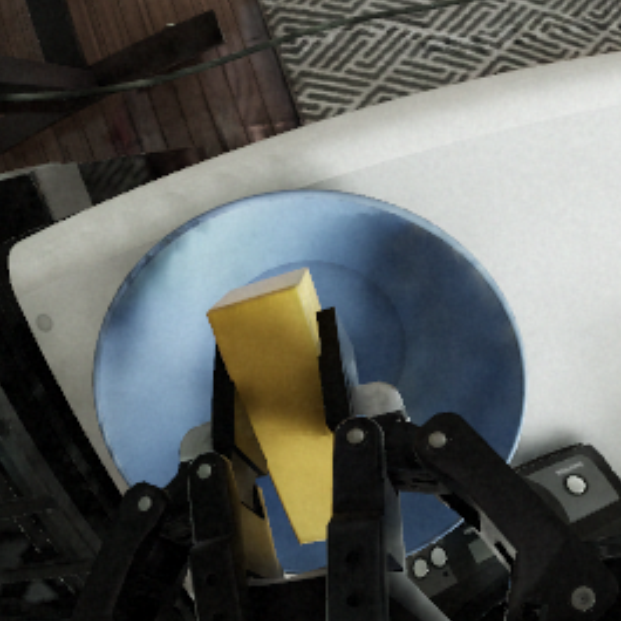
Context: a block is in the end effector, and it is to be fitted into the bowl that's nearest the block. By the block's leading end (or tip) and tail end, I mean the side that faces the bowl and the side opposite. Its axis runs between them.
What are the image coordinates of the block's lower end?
(306, 393)
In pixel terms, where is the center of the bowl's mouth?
(309, 422)
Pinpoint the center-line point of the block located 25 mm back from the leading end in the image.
(298, 427)
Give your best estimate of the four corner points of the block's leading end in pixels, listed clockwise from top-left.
(227, 290), (307, 265), (377, 482), (306, 499)
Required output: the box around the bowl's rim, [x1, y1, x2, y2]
[98, 198, 522, 571]
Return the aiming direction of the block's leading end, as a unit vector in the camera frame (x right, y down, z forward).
[0.05, -0.30, 0.95]
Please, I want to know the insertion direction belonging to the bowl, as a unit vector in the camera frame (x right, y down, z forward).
[-0.02, -0.38, 0.93]
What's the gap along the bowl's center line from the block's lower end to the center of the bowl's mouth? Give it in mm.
12 mm
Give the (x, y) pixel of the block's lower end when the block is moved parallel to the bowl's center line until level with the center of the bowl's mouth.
(307, 376)
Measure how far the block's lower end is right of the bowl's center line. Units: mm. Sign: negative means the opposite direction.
-2
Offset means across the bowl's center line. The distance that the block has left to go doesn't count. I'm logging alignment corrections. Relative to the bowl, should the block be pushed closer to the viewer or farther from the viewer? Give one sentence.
It should be pushed farther from the viewer.
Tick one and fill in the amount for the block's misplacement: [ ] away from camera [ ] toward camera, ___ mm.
Toward camera, 19 mm
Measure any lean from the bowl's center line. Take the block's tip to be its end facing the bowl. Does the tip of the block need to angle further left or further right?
Further left
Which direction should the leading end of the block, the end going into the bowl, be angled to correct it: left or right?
left
